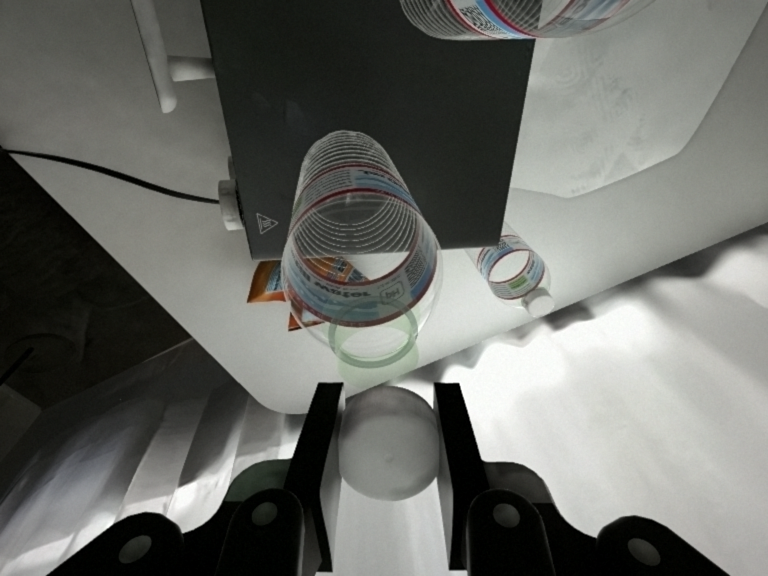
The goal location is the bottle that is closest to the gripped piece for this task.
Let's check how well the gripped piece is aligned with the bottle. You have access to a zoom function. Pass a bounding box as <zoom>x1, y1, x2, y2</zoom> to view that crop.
<zoom>260, 250, 520, 510</zoom>
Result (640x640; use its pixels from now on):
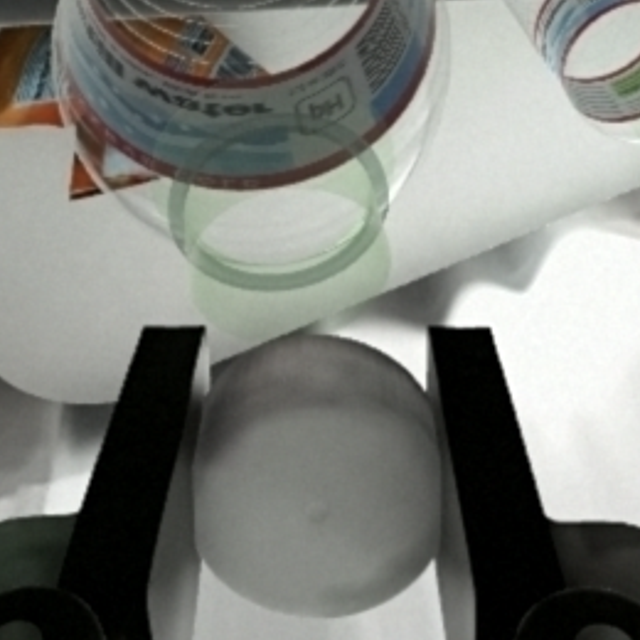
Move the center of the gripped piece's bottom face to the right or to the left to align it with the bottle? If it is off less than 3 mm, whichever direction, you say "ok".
ok
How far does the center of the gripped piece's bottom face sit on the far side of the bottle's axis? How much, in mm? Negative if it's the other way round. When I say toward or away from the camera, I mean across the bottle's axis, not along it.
12.6
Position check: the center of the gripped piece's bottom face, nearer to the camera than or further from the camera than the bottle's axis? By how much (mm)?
Further, 12.6 mm
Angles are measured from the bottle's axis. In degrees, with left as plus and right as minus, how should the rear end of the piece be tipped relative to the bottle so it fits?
-6°
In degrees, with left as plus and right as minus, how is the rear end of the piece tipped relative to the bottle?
+6°
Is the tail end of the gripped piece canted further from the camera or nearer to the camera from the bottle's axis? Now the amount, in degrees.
Nearer, 19 deg
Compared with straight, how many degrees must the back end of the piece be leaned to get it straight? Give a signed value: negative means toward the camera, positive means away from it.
+19°
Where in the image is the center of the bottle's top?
(280, 211)
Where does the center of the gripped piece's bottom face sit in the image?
(317, 446)
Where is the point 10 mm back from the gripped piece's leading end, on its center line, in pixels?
(316, 506)
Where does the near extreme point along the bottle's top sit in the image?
(265, 119)
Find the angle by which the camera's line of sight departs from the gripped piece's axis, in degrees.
34 deg
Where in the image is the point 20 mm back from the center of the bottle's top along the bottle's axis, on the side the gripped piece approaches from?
(298, 328)
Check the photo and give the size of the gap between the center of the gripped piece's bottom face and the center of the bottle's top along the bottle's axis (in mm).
25.6 mm
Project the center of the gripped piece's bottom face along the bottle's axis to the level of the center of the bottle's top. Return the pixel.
(291, 284)
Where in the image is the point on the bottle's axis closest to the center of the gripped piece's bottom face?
(304, 368)
